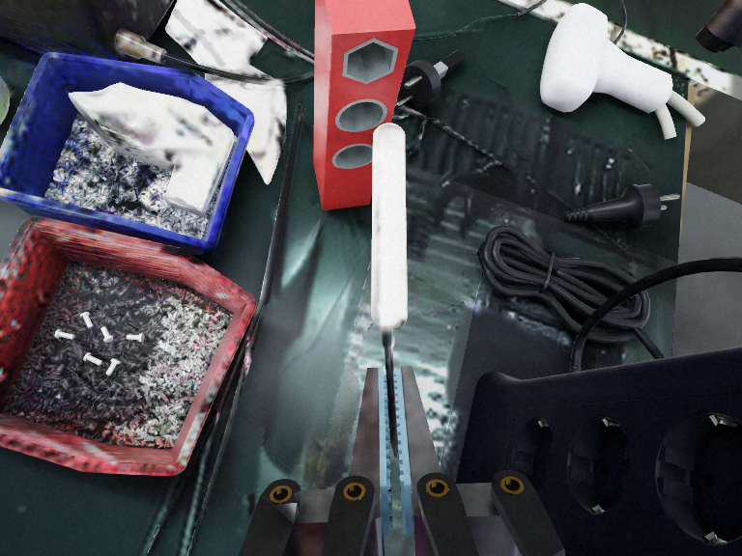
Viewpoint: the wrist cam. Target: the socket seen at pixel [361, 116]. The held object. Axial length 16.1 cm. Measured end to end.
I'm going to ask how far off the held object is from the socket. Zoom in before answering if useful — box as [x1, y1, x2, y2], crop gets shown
[310, 60, 490, 240]
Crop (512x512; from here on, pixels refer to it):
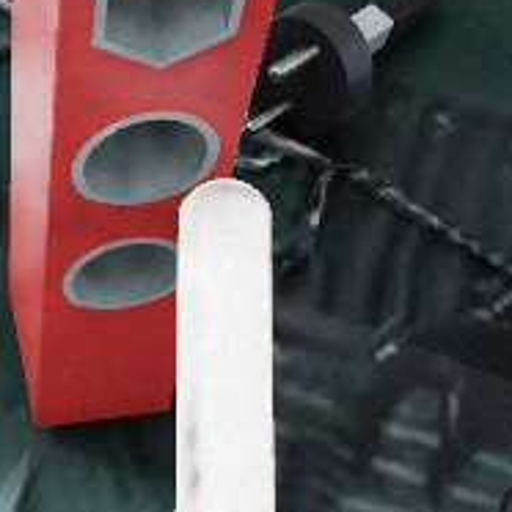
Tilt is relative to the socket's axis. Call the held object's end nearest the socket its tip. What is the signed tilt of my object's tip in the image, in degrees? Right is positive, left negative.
11°
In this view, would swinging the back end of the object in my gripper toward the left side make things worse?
Yes
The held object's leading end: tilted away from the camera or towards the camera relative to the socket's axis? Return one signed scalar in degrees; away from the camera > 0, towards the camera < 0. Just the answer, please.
6
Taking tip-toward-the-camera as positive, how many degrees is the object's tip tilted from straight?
-6 degrees
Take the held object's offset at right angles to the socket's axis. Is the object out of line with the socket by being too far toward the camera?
No
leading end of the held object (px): [223, 200]
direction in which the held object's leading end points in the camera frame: [0.00, -0.94, 0.34]
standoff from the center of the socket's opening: 3.4 mm
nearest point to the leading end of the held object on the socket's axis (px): [148, 178]
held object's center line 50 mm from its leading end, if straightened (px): [284, 443]
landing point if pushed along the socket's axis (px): [219, 185]
